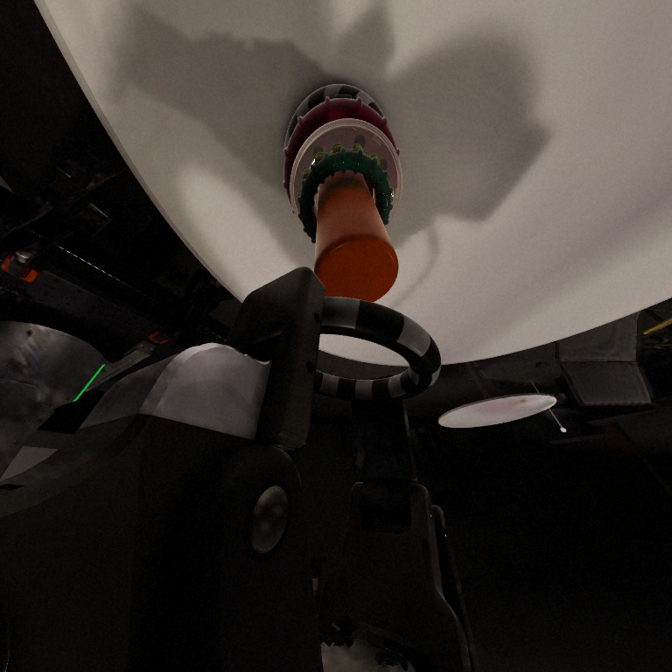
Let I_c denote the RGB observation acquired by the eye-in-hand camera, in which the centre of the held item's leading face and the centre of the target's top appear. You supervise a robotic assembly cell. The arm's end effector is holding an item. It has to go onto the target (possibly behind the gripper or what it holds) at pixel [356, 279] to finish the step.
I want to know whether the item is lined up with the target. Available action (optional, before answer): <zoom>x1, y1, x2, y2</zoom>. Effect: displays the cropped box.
<zoom>240, 210, 490, 460</zoom>
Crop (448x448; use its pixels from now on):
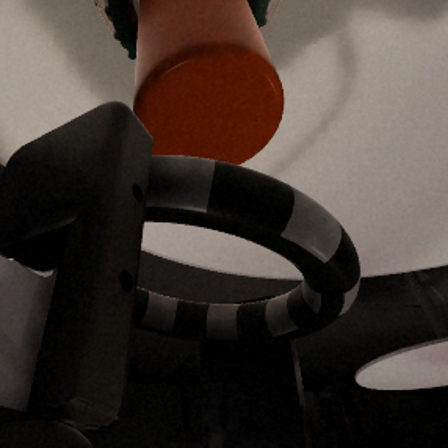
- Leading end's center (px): [191, 253]
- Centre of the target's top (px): [209, 124]
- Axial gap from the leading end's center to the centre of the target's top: 39.9 mm
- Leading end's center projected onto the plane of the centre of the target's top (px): [180, 127]
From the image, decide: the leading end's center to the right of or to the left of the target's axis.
Left
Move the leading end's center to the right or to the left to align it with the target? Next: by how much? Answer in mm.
Right, 7.7 mm
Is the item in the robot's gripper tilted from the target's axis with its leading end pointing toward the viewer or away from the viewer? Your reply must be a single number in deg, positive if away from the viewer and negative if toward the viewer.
-2
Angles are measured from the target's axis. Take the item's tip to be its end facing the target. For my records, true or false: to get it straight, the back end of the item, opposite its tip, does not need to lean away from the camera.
True
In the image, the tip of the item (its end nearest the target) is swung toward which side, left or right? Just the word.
right
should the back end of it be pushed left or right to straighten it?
right
